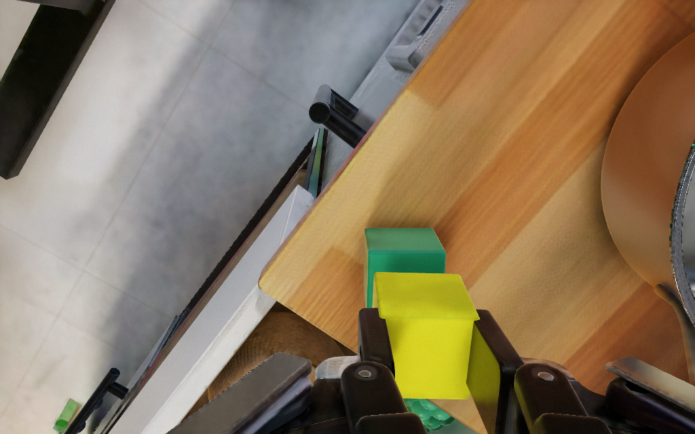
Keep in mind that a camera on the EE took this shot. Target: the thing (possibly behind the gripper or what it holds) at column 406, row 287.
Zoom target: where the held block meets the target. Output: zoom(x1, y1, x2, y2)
zoom(300, 210, 480, 390)
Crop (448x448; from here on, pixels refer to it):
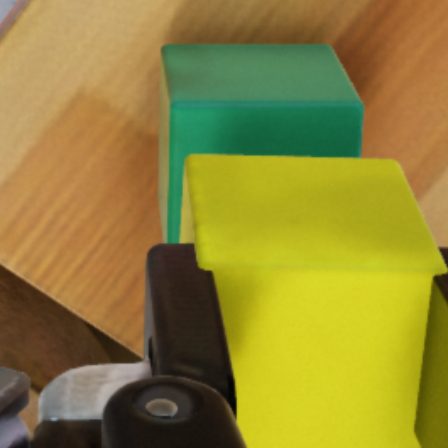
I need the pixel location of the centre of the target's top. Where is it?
(264, 193)
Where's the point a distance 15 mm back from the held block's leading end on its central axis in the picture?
(298, 307)
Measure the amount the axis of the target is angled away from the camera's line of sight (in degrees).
26
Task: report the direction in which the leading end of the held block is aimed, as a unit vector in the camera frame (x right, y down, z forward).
[-0.01, -0.35, 0.94]
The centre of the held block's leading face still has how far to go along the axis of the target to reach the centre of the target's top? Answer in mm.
17.9 mm
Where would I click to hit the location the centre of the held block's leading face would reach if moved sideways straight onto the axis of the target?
(281, 246)
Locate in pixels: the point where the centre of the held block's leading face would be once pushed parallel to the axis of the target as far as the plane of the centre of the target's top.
(267, 194)
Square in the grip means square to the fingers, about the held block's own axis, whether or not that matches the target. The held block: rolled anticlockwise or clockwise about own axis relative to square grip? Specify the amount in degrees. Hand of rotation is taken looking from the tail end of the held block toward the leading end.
0°
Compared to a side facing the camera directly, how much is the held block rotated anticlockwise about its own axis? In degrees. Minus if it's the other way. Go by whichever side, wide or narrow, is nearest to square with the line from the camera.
-17
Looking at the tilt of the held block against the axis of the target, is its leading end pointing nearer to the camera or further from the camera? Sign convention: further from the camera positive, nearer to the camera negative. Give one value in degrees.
-3
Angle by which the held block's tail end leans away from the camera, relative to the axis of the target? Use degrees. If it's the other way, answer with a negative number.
3
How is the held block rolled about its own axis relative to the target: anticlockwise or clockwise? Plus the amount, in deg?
1° clockwise
